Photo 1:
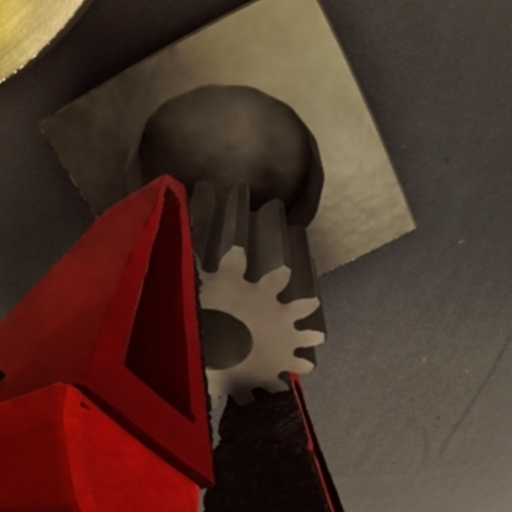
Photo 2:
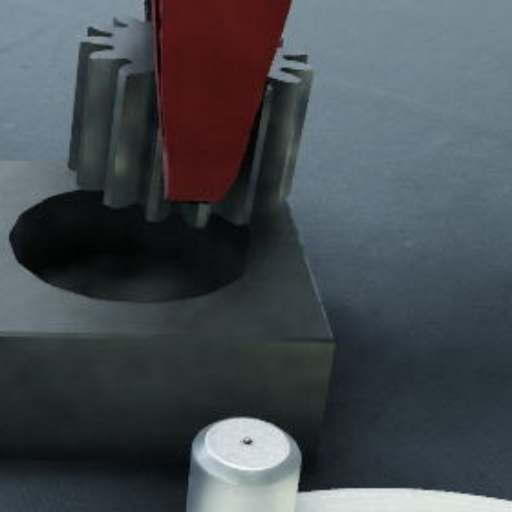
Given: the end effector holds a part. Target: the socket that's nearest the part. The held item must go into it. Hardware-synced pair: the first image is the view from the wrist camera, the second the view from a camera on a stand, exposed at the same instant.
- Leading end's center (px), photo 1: x=219, y=263
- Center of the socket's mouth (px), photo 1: x=224, y=184
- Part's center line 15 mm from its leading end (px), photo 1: x=214, y=304
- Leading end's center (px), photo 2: x=178, y=178
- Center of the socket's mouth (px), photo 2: x=132, y=239
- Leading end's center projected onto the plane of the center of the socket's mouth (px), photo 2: x=176, y=203
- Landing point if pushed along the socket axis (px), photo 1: x=220, y=251

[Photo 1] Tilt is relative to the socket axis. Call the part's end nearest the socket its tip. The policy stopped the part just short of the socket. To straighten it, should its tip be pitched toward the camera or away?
Its tip should be pitched away from the camera.

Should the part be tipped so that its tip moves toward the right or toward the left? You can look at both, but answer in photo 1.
Its tip should move toward the left.

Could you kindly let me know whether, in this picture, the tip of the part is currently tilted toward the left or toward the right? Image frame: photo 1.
The tip is tilted toward the right.

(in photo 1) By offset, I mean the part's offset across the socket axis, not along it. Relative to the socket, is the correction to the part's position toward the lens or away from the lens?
Toward the lens

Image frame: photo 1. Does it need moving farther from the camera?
No.
